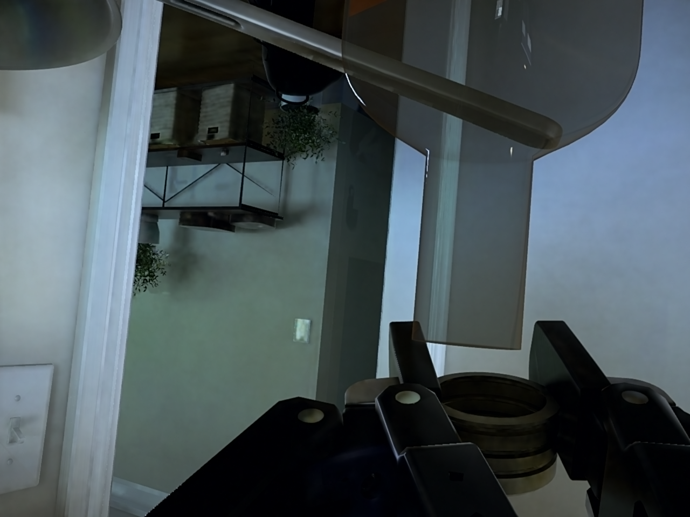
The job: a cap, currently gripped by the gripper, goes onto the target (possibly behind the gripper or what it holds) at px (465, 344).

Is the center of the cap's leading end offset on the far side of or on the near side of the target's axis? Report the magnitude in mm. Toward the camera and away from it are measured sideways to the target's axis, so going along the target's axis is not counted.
Hard to tell from this view: probably between 9 mm to the near side and 12 mm to the far side. I'd look again from closer, or from another side.

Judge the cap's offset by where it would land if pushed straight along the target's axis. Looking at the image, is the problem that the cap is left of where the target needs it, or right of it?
It's right of it.

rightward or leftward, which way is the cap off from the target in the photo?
rightward

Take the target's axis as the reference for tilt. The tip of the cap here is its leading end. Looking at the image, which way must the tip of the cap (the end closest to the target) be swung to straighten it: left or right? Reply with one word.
right

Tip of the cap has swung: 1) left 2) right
1

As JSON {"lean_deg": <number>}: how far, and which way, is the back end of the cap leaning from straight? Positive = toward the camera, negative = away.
{"lean_deg": -15}
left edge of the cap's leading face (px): [421, 389]
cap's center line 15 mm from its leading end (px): [486, 456]
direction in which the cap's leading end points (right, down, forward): [0.00, -0.98, -0.19]
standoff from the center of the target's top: 11 mm
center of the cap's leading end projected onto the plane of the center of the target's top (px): [493, 346]
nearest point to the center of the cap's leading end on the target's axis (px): [462, 391]
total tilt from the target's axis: 15°
